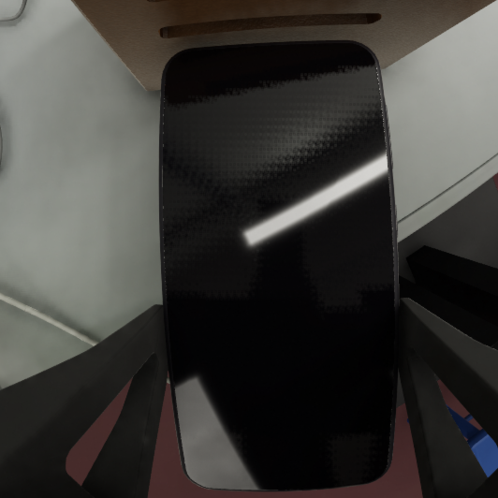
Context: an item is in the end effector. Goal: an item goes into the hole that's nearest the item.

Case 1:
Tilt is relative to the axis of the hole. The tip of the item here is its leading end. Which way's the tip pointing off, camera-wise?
Away from the camera.
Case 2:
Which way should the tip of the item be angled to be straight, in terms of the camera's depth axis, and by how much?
Toward the camera, 9°
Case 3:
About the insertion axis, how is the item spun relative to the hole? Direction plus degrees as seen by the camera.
CCW 9°
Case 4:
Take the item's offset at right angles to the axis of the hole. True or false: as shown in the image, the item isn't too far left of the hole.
False
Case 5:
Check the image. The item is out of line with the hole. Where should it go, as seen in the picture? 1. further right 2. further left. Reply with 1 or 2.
1
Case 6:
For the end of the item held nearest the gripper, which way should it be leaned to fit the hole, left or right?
right
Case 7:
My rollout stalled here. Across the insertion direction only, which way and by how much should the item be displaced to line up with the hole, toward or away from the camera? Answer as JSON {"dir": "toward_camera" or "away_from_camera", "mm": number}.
{"dir": "toward_camera", "mm": 7.1}
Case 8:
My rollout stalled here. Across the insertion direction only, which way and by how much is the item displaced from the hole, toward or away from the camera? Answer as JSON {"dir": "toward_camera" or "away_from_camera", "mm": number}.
{"dir": "away_from_camera", "mm": 7.1}
